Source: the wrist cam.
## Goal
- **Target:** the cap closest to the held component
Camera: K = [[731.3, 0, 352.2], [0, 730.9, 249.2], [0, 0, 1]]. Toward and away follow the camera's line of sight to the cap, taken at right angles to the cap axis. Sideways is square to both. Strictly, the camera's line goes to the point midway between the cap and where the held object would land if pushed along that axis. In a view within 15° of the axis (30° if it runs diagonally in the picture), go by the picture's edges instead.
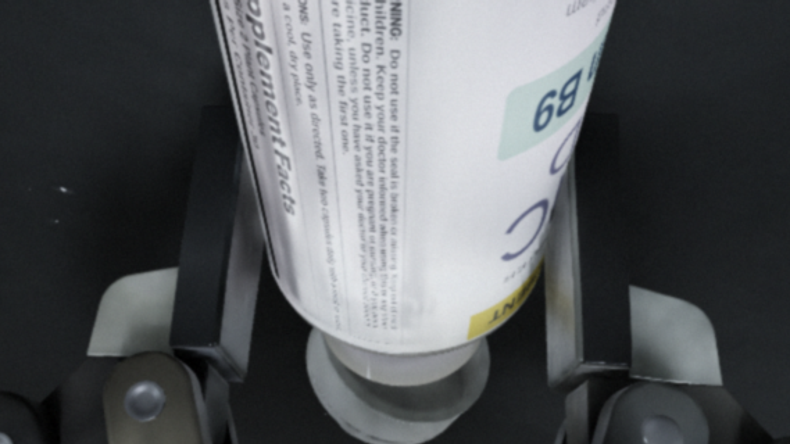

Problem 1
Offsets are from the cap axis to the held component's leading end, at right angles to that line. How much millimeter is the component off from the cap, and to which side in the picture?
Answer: 4 mm to the left

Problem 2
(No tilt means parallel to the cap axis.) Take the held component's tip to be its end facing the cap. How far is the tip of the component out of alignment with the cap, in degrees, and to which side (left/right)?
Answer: 16.8 degrees, right

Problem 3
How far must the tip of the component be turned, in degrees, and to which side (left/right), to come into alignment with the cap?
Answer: 16.8 degrees, left

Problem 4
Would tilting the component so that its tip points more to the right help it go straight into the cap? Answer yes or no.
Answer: no

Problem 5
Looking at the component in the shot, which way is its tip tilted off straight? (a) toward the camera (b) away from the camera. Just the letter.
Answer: b

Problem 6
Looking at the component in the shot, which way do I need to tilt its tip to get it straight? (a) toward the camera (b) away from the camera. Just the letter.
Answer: a
